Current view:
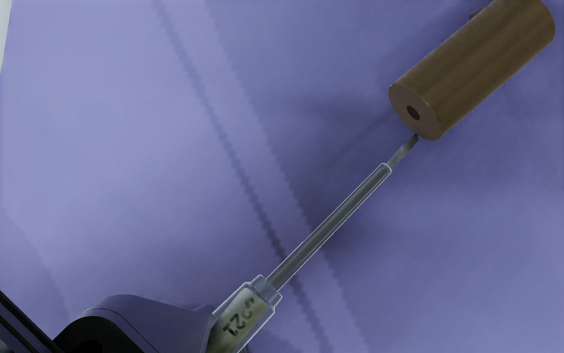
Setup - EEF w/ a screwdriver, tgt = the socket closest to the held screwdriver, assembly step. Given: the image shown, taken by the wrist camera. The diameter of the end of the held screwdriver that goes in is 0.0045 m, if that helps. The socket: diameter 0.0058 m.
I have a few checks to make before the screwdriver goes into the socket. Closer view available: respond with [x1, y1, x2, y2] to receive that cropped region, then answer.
[340, 100, 450, 210]
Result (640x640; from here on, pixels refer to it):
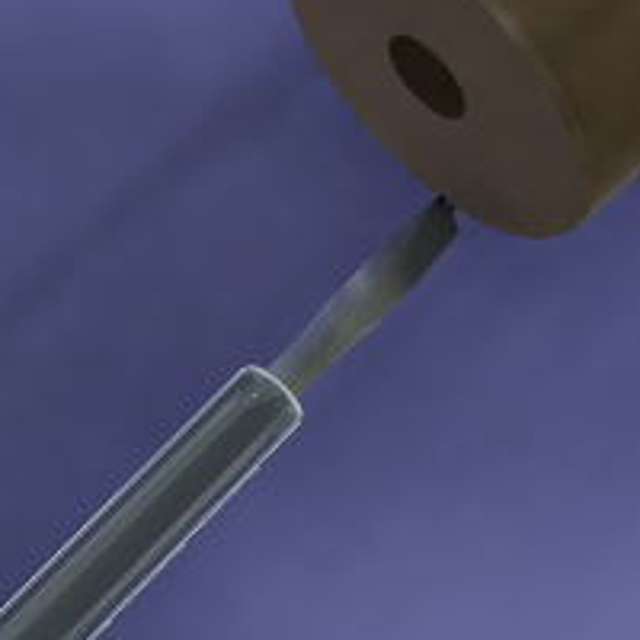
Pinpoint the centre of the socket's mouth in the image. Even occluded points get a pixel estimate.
(426, 77)
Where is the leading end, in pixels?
(450, 213)
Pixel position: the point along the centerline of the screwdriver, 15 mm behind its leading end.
(267, 399)
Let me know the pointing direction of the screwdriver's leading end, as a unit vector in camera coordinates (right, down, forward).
[0.71, -0.69, 0.16]
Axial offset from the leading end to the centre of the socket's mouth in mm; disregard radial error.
2.7 mm
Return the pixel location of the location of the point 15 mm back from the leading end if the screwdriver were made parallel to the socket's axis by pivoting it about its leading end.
(250, 382)
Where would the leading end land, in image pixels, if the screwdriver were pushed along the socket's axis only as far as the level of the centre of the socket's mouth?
(485, 183)
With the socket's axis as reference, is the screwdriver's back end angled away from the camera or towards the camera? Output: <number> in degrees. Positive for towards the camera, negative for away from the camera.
0
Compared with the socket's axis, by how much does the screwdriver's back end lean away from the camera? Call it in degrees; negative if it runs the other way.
0
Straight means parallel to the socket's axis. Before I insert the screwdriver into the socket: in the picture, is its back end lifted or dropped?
Dropped
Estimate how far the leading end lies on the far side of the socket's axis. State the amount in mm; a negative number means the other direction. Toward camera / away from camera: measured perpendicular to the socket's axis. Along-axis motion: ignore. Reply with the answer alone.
3.5
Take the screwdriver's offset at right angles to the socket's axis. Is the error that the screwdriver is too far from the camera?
Yes
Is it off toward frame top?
No
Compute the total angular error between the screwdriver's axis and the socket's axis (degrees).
5
